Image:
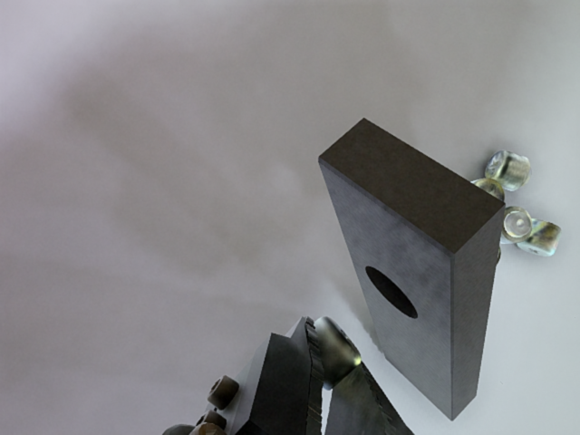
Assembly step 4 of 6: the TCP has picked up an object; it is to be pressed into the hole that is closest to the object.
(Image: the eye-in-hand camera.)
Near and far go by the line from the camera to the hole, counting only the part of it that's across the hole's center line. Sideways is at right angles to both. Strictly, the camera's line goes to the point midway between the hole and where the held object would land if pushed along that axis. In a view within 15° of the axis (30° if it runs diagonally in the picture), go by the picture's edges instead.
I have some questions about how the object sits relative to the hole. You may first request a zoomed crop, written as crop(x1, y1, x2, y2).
crop(290, 230, 470, 410)
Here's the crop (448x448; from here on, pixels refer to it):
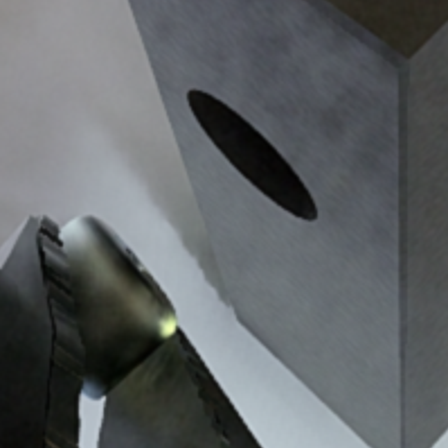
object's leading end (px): (138, 263)
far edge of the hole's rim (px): (236, 168)
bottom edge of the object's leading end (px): (186, 322)
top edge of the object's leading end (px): (91, 205)
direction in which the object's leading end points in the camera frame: [0.76, -0.65, 0.00]
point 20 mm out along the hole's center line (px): (104, 297)
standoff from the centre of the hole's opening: 15.0 mm
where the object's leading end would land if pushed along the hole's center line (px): (244, 159)
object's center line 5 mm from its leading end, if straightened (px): (101, 298)
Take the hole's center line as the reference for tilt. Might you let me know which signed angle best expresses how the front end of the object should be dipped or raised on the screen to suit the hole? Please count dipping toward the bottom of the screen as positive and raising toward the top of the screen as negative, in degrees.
-4.0°
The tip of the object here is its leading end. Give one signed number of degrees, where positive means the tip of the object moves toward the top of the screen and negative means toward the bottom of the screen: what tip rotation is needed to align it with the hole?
4.0
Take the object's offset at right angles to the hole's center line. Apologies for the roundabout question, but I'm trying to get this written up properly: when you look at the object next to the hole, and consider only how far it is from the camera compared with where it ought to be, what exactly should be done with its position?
Move it closer to the camera
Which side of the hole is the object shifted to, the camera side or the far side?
The far side, 3.1 mm.
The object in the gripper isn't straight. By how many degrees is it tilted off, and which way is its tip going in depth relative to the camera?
10.9°, tip toward the camera
